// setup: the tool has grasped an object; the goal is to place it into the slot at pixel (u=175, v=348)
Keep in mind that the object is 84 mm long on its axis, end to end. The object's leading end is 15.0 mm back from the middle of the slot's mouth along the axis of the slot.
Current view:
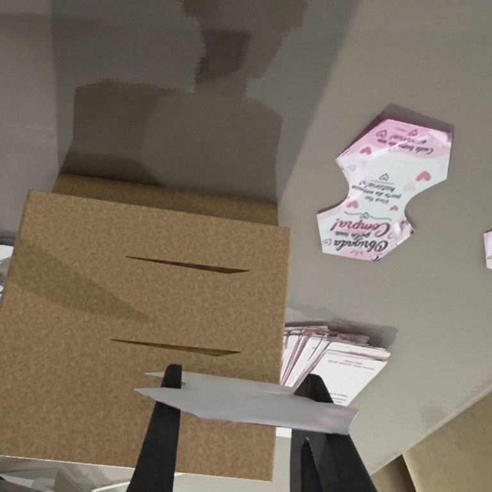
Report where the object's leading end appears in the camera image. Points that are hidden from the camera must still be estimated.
[225, 377]
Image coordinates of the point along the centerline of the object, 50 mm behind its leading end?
[246, 398]
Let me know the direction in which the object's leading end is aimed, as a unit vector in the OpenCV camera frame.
[-0.14, 0.14, 0.98]
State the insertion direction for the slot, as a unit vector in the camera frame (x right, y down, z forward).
[-0.14, 0.30, 0.94]
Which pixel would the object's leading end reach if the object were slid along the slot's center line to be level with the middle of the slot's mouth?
[220, 380]
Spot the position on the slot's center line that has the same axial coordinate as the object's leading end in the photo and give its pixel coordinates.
[176, 343]
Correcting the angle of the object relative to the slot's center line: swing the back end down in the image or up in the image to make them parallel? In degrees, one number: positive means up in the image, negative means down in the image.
9
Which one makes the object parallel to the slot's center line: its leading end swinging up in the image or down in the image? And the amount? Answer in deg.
Down, 9 degrees
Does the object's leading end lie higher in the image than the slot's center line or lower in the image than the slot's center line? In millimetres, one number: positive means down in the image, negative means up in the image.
10.8
